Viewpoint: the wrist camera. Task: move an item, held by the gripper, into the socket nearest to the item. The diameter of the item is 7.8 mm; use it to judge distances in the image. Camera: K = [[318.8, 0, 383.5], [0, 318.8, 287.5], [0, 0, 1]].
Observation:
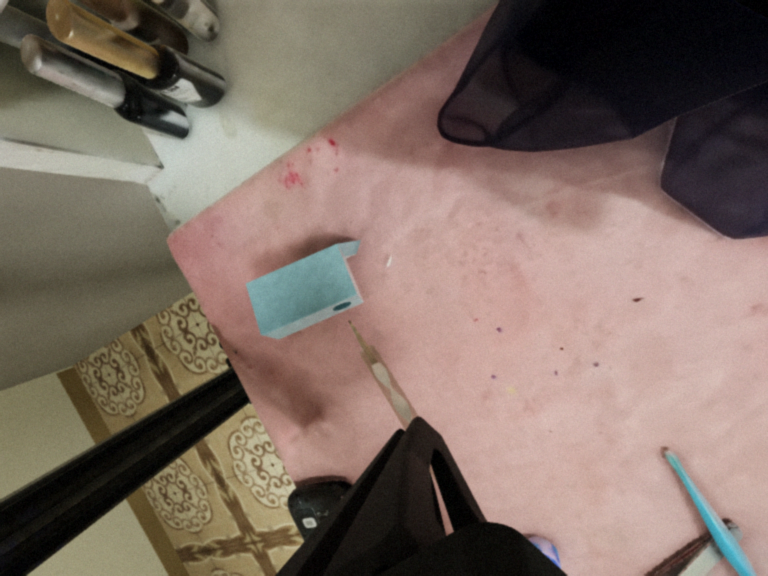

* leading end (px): (349, 320)
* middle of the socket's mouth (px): (342, 306)
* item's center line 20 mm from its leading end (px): (370, 355)
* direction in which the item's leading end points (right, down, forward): [-0.53, -0.74, 0.41]
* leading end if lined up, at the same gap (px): (347, 321)
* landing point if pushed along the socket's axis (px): (343, 305)
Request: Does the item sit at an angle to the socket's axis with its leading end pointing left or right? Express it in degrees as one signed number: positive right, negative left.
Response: -9.4
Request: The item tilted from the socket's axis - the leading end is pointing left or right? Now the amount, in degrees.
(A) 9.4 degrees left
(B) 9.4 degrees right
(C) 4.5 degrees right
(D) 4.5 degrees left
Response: A
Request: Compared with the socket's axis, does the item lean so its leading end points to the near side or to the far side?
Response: far side
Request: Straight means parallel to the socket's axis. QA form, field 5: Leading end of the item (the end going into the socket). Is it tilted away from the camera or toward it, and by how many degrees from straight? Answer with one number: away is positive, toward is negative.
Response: 9.6°
